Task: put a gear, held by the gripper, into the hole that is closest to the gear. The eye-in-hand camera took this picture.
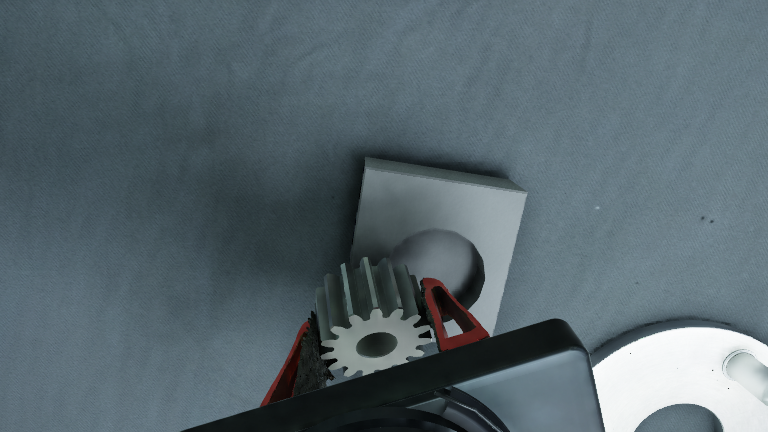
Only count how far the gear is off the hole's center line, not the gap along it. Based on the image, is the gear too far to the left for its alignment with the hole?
Yes
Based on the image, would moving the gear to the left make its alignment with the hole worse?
Yes
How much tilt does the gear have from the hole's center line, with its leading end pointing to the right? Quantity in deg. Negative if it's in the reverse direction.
-5
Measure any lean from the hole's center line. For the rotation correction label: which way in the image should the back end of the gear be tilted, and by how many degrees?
Left, 5°
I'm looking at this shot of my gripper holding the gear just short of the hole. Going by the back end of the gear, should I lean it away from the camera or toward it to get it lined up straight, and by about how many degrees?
Toward the camera, 26°
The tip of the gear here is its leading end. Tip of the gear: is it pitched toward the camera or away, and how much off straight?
Toward, 26°
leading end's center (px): (366, 293)
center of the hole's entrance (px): (434, 277)
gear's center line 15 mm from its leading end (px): (372, 323)
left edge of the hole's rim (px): (383, 285)
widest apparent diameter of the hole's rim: 102 px
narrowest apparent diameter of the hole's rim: 94 px
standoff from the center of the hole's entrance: 11 mm
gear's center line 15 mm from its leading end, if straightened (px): (366, 310)
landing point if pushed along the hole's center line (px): (366, 283)
